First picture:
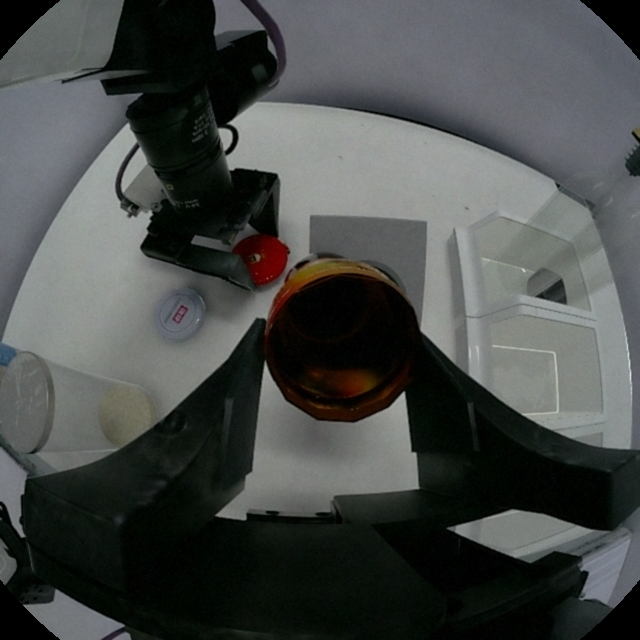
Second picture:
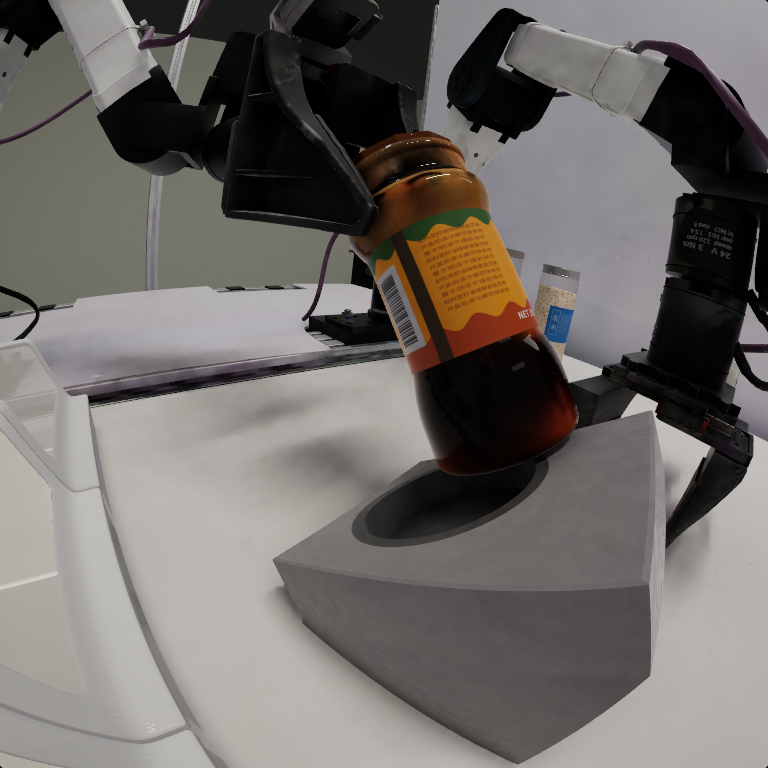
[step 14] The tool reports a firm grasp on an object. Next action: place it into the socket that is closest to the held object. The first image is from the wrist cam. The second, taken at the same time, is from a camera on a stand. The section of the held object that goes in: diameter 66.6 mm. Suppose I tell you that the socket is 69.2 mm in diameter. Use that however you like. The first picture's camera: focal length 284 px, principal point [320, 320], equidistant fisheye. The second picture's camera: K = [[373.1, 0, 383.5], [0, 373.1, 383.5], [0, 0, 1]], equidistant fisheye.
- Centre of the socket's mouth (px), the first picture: [365, 305]
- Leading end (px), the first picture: [323, 290]
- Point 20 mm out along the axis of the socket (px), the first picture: [370, 310]
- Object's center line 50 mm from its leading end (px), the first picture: [328, 304]
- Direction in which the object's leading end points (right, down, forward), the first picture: [-0.05, -0.27, 0.96]
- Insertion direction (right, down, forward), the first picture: [-0.06, -0.26, 0.96]
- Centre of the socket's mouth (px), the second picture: [448, 491]
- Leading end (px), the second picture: [510, 446]
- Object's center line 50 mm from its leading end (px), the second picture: [471, 339]
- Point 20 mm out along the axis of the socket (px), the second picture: [430, 444]
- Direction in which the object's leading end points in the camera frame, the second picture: [0.36, 0.93, -0.02]
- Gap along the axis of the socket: 1.8 mm
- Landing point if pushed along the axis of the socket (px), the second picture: [511, 450]
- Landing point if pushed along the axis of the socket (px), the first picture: [323, 290]

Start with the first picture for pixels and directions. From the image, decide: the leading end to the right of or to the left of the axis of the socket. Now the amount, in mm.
Left, 36.6 mm

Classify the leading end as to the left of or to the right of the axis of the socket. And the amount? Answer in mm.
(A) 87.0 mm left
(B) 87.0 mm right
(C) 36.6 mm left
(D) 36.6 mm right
C

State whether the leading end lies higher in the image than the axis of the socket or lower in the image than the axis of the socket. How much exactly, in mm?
Higher, 13.2 mm

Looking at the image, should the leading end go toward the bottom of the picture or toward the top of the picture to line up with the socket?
Down

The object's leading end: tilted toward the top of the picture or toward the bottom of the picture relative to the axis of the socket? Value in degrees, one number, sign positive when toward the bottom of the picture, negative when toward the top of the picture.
-0.9

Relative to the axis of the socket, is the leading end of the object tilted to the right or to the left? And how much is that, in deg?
Right, 0.3°

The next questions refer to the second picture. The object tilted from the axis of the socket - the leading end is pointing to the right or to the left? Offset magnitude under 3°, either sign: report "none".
none

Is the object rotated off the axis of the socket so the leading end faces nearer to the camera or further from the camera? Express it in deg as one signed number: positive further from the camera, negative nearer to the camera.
-0.8
